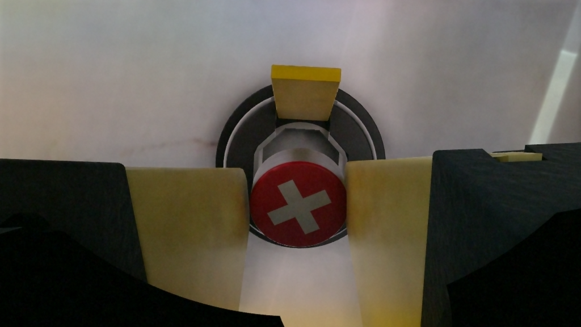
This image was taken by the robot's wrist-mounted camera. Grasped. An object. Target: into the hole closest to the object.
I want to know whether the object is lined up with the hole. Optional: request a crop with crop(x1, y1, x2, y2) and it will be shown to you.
crop(160, 80, 380, 300)
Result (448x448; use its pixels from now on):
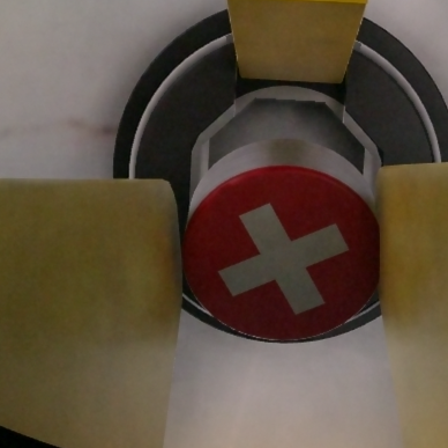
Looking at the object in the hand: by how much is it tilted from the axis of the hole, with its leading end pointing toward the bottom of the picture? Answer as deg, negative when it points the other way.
-19.9
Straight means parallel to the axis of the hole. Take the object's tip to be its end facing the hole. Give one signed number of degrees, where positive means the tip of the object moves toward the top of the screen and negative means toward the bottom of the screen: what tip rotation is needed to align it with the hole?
-19.9
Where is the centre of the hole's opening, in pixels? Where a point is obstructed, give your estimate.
(284, 200)
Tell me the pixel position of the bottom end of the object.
(283, 223)
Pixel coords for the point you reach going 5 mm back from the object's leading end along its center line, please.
(283, 246)
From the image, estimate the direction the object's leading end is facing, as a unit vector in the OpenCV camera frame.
[0.02, -0.45, 0.89]
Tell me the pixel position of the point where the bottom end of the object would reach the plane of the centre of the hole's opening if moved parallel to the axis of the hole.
(284, 199)
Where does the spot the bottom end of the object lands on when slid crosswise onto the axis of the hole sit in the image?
(283, 223)
